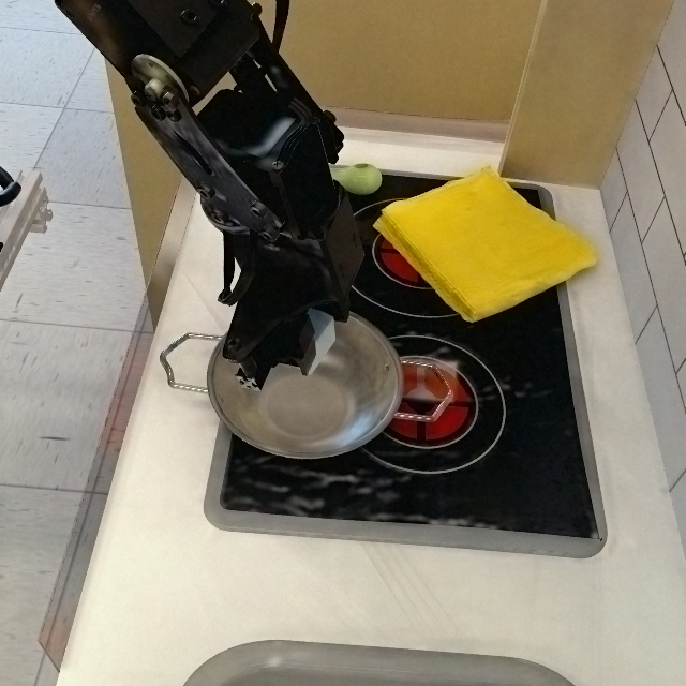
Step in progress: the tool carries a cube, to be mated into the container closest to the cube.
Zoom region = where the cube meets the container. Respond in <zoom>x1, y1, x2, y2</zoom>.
<zoom>150, 160, 460, 470</zoom>
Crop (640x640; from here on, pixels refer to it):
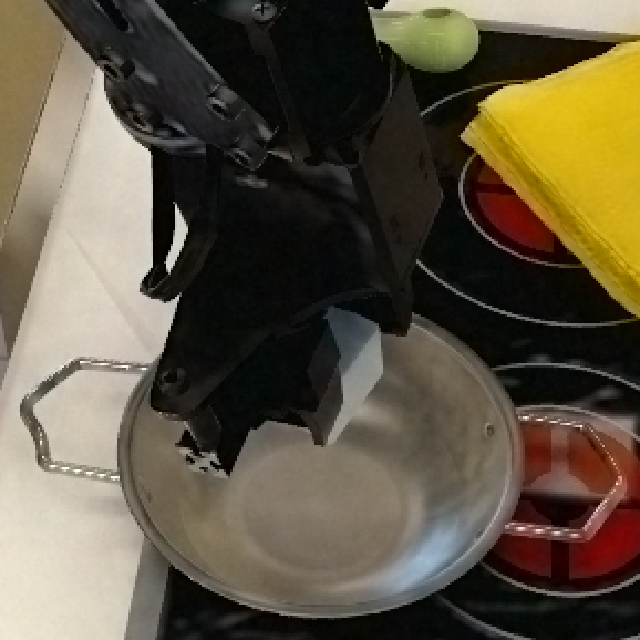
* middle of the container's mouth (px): [322, 441]
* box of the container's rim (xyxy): [133, 302, 510, 603]
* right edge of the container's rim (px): [510, 450]
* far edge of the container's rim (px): [328, 302]
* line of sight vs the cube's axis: 29°
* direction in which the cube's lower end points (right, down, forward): [0.01, 0.49, 0.87]
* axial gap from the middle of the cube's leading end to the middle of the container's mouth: 4.8 mm
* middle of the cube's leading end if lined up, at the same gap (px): [323, 429]
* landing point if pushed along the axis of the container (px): [314, 398]
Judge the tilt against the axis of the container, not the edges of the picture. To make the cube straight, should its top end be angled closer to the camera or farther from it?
It should be angled farther from the camera.
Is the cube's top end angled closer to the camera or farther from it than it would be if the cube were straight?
It's angled closer to the camera.
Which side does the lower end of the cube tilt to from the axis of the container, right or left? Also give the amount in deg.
4° right
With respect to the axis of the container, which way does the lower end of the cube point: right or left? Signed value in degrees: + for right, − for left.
4
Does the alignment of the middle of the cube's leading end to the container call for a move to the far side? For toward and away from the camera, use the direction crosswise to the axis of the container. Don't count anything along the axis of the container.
no
